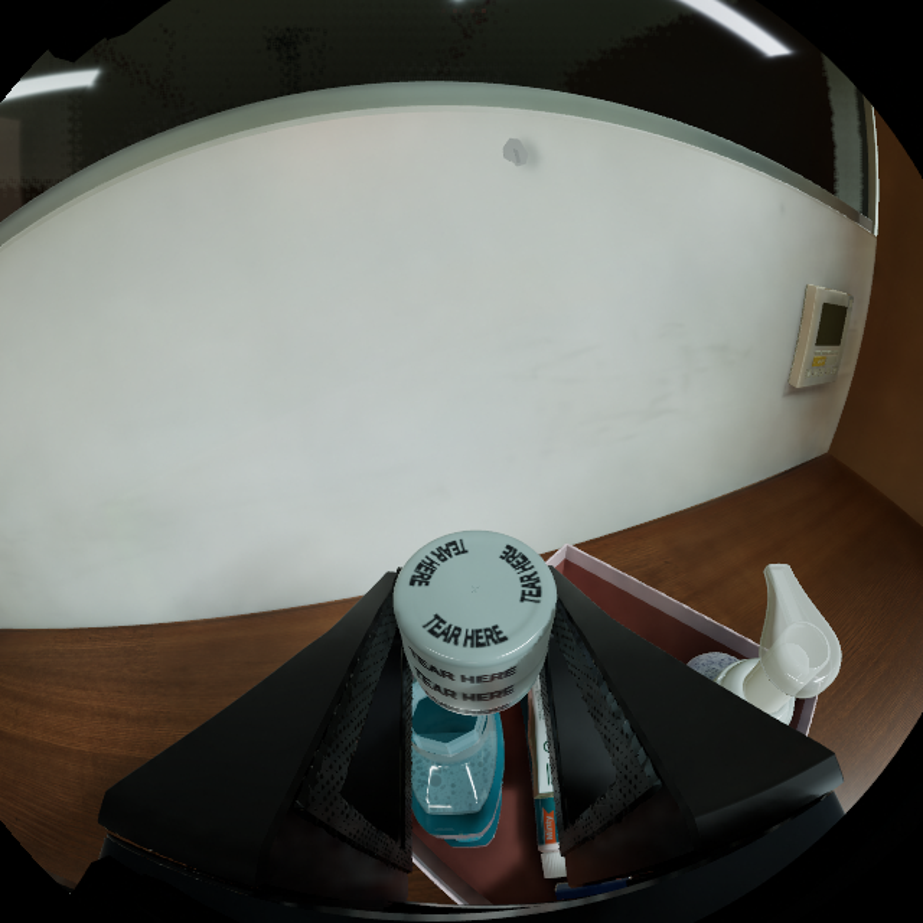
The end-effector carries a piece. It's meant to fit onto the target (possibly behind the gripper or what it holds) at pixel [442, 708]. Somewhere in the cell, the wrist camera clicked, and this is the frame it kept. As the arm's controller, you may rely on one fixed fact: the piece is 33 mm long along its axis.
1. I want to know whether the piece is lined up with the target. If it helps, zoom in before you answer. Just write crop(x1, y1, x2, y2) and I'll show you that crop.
crop(320, 480, 640, 800)
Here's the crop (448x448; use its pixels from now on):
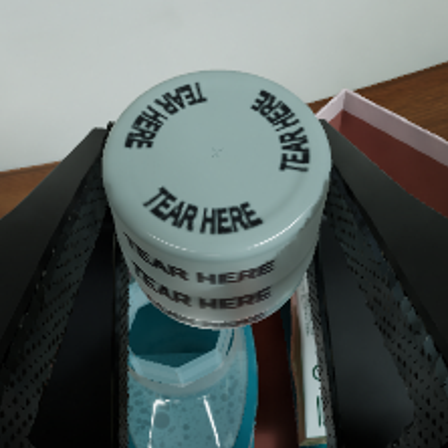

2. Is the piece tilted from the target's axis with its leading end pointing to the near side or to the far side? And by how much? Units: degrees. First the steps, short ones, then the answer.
If it were straight, the piece would be seen about 29° from end-on
It's seen about 24° from end-on
Its rear end leans 29 - 24 = 5° to the near side, so its leading end points to the far side
So: 5° to the far side

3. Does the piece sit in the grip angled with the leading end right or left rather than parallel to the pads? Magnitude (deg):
0°

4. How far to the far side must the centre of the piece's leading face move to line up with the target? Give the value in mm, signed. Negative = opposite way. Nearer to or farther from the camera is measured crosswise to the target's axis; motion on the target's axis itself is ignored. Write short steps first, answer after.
Leading end at (219, 248), target at (171, 319)
Gap along the axis ≈ 28.5 mm
Pushed straight on, it lands at (223, 309)
Its miss has a component of 2.6 px to the far side
Scale that way ≈ 4.01 px/mm
Offset = 2.6 / 4.01 = 0.6 mm
So: -0.6

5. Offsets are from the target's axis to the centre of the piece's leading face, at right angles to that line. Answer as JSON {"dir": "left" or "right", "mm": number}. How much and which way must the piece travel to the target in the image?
{"dir": "left", "mm": 11.4}

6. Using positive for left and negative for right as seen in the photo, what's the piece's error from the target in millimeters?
-11.4 mm
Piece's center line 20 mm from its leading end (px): (217, 195)
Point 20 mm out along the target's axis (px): (161, 281)
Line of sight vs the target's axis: 23°
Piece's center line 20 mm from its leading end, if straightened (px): (214, 184)
